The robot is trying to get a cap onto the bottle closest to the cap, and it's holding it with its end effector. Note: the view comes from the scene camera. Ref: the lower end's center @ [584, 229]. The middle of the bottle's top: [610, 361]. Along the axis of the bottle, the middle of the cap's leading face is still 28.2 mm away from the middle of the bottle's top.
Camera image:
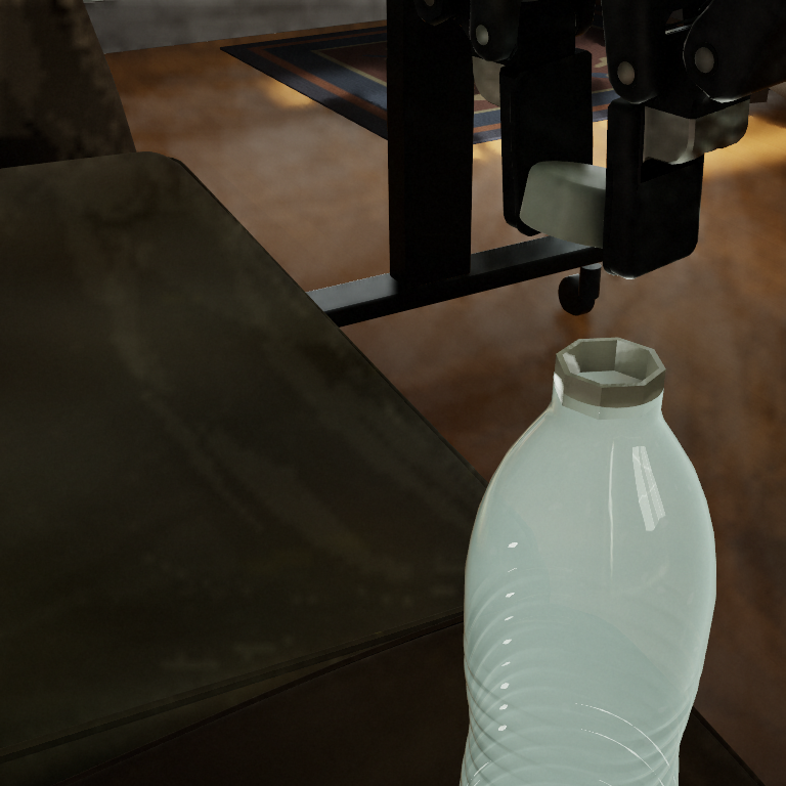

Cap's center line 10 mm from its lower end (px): [595, 185]
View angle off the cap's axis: 77°
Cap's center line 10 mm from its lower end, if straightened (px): [588, 186]
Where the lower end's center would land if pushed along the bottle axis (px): [576, 343]
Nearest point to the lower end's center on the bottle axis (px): [621, 244]
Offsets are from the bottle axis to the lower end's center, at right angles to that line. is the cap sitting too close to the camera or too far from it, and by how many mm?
too far from the camera, 7.6 mm
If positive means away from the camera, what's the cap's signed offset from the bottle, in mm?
+7.6 mm
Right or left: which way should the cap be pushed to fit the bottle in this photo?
It should be pushed to the right.
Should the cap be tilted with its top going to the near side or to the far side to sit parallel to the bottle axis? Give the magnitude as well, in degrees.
Near side, 8°
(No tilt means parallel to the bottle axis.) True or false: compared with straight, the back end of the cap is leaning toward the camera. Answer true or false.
false
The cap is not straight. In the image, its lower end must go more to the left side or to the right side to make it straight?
right
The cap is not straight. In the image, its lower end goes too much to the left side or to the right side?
left
